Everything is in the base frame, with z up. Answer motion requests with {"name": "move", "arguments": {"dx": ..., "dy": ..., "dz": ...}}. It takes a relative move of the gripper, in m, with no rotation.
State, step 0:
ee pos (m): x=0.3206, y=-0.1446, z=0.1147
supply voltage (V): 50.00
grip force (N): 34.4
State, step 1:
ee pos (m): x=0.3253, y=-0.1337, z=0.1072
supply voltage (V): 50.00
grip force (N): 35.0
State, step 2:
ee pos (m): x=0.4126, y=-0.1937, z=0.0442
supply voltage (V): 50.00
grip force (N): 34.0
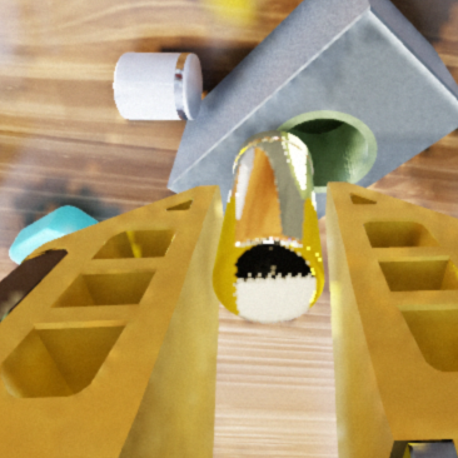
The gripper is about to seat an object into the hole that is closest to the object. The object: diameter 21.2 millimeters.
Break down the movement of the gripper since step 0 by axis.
x=0.0920, y=-0.0491, z=-0.0705

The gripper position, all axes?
x=0.4126, y=-0.1937, z=0.0442

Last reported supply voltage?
50.00 V
